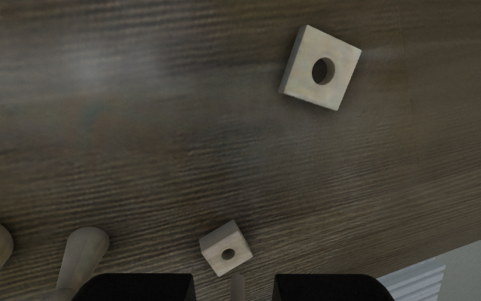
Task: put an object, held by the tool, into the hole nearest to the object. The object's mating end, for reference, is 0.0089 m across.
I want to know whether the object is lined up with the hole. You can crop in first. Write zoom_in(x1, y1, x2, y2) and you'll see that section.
zoom_in(180, 201, 280, 301)
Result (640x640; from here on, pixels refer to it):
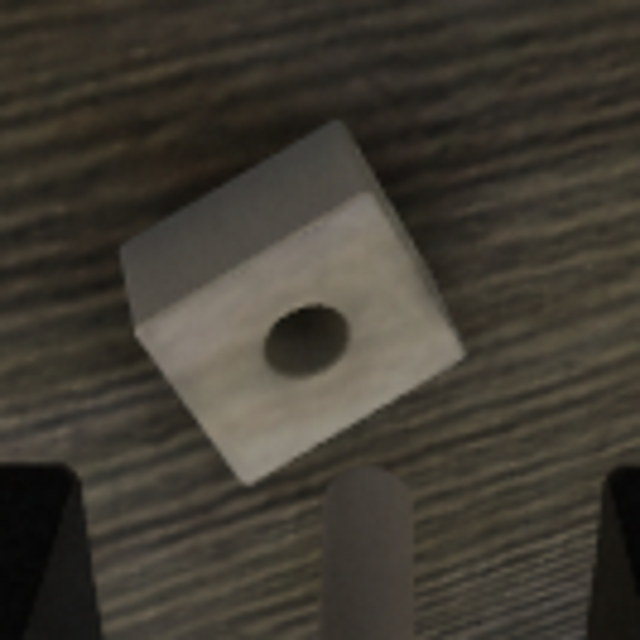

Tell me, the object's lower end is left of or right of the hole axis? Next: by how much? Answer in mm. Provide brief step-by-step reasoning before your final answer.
Leading end at (368, 496), hole at (307, 344)
Gap along the axis ≈ 22.7 mm
Pushed straight in, it lands at (315, 340)
Its miss has a component of 7.9 px right
Scale that way ≈ 8.91 px/mm
Offset = 7.9 / 8.91 = 0.9 mm
=> right, 0.9 mm

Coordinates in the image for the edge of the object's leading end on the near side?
(357, 463)

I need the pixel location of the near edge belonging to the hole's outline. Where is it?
(297, 312)

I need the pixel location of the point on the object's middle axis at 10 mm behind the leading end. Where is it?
(366, 583)

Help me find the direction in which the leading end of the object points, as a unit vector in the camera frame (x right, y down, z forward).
[0.01, -0.33, 0.94]

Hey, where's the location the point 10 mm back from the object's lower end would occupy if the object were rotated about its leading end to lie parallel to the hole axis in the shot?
(396, 578)
